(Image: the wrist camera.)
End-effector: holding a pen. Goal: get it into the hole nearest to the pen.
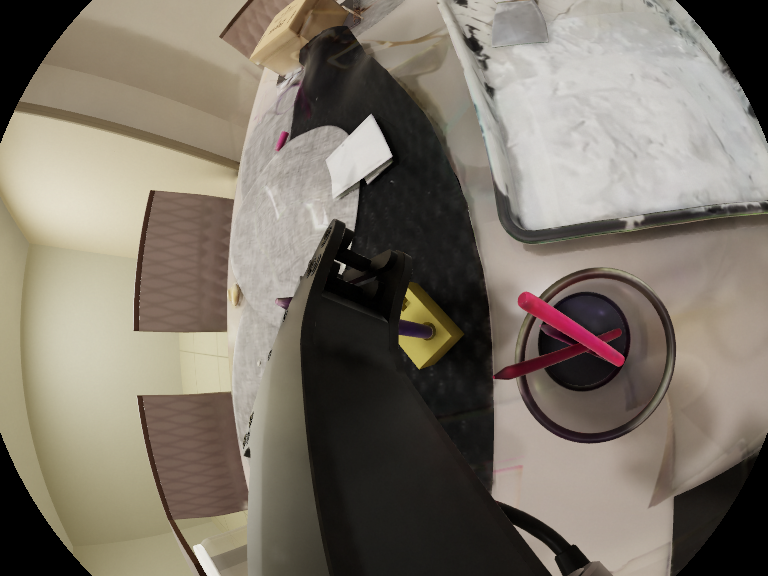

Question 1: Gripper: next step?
Swing the pen's rear end 8 deg down in the image, pivoting on its leading end. Shift the pen 2.7 mm away from the camera. Then slide it straight in.
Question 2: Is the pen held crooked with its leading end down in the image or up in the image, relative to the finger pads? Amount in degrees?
1 deg up
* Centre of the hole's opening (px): [427, 331]
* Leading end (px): [428, 332]
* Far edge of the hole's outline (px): [419, 332]
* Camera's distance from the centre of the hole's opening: 24.4 cm
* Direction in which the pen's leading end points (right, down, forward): [0.62, 0.21, 0.76]
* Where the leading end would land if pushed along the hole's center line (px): [430, 332]
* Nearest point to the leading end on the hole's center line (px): [425, 331]
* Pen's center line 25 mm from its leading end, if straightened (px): [413, 333]
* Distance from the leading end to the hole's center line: 2.9 mm
